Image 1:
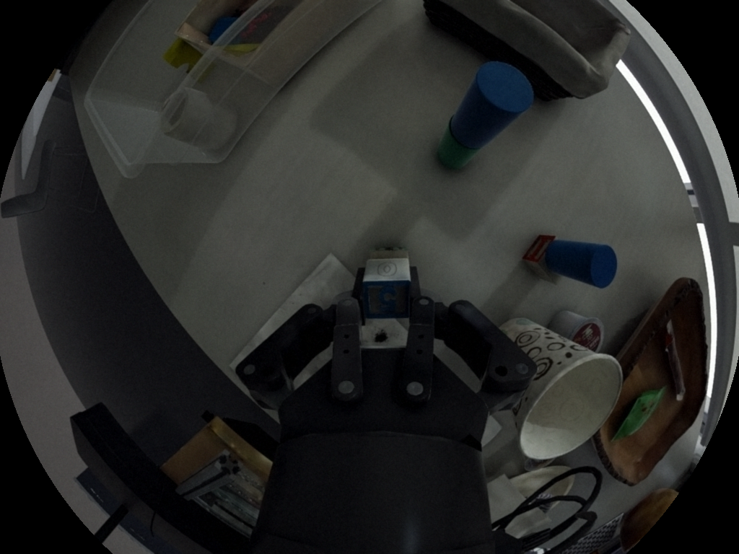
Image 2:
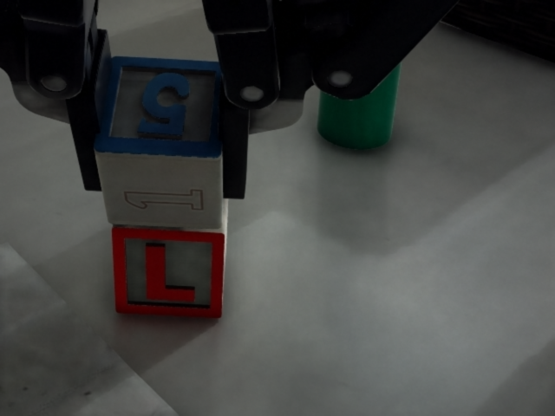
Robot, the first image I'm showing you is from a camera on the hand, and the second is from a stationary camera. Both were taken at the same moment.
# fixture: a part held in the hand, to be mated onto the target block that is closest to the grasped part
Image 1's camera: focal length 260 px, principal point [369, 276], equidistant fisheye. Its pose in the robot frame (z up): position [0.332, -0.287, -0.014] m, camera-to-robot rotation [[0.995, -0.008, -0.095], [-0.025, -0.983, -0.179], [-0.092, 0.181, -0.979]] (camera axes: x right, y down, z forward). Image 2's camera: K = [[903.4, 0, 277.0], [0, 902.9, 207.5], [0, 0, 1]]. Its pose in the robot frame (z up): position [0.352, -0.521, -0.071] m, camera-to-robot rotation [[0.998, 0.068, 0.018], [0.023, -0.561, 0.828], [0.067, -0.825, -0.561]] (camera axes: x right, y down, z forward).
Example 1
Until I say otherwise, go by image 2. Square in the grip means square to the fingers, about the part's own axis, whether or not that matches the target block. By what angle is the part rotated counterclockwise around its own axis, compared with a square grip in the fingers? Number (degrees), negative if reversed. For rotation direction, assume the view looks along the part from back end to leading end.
0
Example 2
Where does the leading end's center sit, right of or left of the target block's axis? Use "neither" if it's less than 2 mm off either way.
neither
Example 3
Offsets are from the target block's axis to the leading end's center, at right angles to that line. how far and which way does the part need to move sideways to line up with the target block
0.9 mm right
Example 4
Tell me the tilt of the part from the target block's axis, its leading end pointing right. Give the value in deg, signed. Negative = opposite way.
3
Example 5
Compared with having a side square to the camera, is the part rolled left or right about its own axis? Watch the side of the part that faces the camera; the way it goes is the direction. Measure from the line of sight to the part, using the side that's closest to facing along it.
left
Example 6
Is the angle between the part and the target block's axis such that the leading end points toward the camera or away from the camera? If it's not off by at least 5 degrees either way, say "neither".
away
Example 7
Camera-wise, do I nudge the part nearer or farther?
farther
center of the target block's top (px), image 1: [389, 270]
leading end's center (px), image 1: [388, 276]
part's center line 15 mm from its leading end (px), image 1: [387, 288]
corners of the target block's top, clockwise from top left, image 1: [368, 251], [408, 249], [409, 289], [370, 290]
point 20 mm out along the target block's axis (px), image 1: [388, 275]
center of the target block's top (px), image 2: [173, 198]
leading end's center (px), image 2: [170, 179]
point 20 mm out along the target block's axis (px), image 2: [173, 133]
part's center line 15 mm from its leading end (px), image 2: [167, 144]
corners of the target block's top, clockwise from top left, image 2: [126, 166], [229, 171], [225, 233], [110, 227]
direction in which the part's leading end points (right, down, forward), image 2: [-0.05, 0.56, 0.82]
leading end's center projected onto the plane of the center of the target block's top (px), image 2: [170, 204]
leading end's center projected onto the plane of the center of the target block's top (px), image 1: [388, 274]
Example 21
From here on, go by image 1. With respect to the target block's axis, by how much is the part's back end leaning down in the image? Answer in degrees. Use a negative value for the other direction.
21
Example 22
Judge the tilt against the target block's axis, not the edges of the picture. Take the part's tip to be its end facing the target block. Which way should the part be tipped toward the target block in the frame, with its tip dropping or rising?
dropping
